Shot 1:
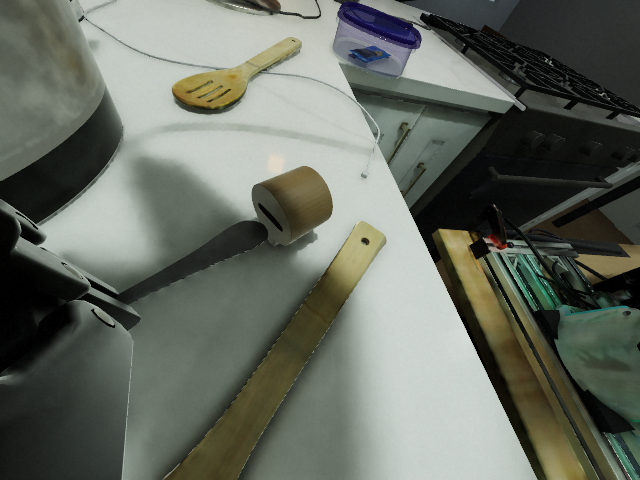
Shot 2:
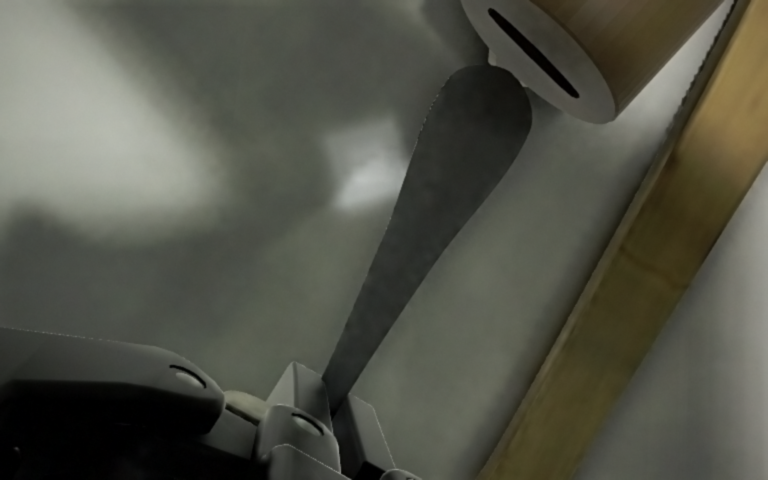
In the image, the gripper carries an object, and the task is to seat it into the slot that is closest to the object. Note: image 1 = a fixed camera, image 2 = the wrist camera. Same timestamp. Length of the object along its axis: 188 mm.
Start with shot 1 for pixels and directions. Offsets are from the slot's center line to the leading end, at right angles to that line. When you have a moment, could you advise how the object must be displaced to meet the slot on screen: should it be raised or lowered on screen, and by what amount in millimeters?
Raised, 3 mm
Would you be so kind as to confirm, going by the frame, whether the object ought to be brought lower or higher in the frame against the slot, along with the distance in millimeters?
Higher, 3 mm
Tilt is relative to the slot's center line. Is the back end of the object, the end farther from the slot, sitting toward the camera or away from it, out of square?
Toward the camera
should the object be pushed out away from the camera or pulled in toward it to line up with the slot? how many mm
pulled in toward the camera, 6 mm
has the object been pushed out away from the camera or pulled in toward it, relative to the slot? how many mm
pushed out away from the camera, 6 mm
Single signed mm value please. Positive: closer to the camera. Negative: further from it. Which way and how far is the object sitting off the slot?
-6
